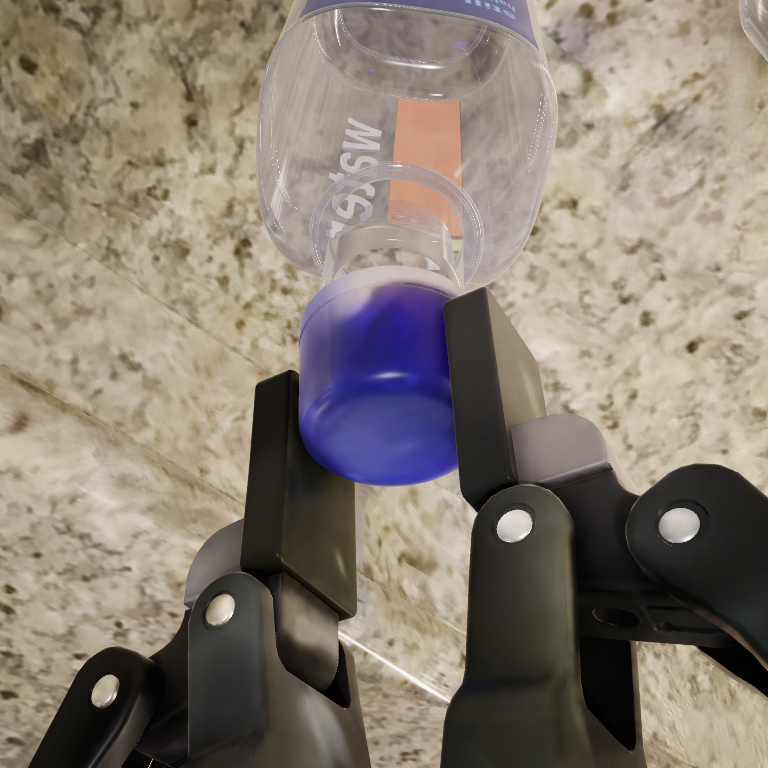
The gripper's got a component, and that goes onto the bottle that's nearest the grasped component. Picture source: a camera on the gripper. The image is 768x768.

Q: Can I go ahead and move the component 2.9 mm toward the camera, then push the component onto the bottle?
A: No. Tilt the component's back end 6 deg left and 9 deg toward the camera, pivoting on its leading end. Then make that move, and push it straight on.
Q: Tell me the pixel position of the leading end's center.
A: (389, 331)
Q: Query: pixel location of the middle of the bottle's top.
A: (391, 301)
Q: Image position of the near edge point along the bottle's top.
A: (396, 237)
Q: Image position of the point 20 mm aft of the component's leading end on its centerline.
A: (395, 423)
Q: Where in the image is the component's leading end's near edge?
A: (396, 263)
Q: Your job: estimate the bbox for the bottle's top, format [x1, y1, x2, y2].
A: [320, 238, 463, 357]
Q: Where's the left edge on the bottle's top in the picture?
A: (318, 295)
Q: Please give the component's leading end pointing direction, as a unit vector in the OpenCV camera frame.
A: [-0.04, -0.76, 0.65]
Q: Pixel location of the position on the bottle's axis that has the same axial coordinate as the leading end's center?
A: (390, 317)
